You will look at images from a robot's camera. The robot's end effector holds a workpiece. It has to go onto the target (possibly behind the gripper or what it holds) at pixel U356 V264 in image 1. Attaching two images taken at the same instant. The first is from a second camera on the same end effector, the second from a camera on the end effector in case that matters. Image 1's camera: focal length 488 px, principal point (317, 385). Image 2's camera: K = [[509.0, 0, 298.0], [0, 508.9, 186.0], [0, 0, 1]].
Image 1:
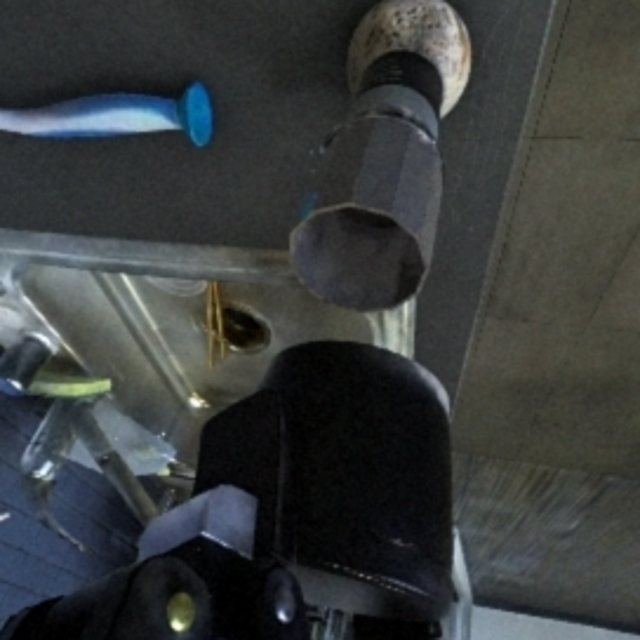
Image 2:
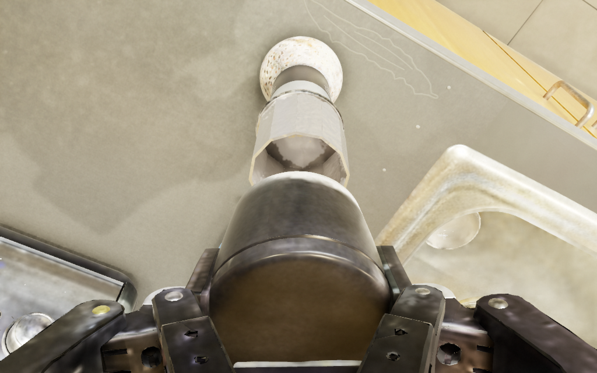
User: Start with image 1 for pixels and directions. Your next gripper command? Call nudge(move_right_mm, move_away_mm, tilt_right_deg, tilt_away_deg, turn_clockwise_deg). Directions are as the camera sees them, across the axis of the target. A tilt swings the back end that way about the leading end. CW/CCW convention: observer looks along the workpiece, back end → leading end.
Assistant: nudge(-8.8, 6.6, 0, -1, 0)
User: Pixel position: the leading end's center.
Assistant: (354, 393)
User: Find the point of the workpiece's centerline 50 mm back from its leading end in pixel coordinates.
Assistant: (313, 582)
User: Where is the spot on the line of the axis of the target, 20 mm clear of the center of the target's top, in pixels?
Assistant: (345, 307)
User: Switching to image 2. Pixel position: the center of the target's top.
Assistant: (298, 176)
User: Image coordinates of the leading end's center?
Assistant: (297, 225)
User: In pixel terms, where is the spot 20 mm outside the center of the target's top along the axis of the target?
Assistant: (297, 199)
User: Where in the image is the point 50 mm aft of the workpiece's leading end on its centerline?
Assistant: (297, 324)
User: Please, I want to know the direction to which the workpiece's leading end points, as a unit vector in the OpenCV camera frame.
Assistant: [0.00, -0.54, 0.84]
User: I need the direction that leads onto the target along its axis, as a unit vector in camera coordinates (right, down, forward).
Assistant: [0.02, -0.53, 0.85]
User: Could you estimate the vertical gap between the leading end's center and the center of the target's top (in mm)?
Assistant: 54.7 mm
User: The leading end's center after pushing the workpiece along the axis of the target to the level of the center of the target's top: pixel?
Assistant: (300, 157)
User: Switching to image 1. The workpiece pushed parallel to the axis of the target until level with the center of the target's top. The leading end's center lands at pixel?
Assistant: (385, 256)
